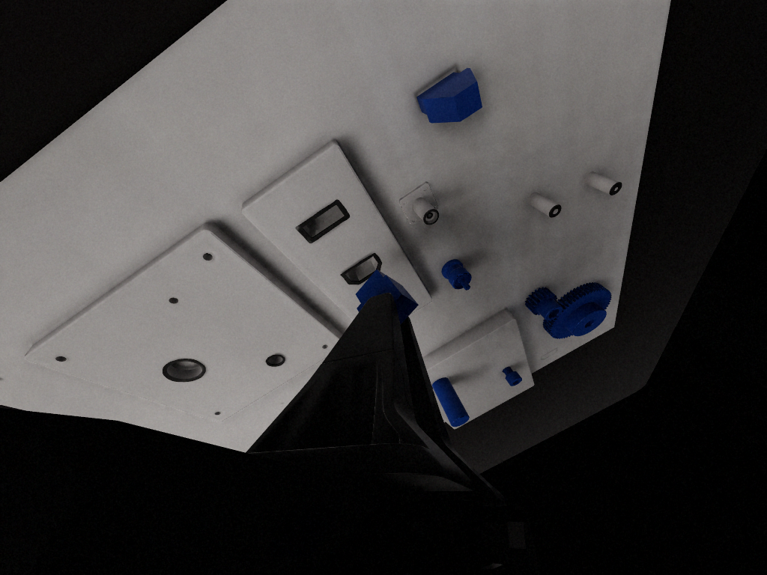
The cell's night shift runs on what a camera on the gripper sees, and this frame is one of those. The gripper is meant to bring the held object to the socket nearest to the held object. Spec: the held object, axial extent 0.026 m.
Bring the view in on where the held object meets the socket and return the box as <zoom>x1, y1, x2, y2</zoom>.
<zoom>320, 210, 420, 310</zoom>
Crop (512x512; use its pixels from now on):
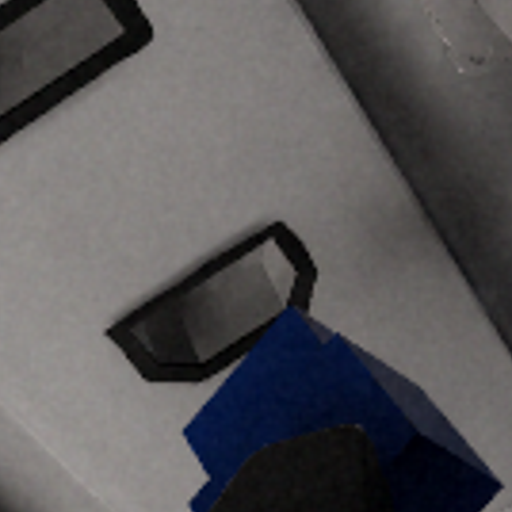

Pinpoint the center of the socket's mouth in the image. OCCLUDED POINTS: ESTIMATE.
(222, 313)

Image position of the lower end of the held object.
(263, 385)

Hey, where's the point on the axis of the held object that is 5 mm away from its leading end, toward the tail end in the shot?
(284, 414)

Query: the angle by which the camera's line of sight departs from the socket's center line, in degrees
39 deg

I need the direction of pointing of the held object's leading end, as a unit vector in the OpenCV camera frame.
[-0.41, -0.55, 0.73]

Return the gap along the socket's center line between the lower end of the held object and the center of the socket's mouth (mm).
20 mm

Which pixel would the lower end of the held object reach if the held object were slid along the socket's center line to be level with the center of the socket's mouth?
(213, 271)

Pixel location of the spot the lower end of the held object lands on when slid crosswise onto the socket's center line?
(272, 428)

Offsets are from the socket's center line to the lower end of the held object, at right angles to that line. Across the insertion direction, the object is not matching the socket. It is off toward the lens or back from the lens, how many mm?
Toward the lens, 6 mm.

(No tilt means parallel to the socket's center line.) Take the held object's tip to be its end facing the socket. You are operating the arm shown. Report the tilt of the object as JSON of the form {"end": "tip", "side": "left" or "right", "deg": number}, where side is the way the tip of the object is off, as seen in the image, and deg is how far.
{"end": "tip", "side": "left", "deg": 7}

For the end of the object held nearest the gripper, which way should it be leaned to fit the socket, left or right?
left
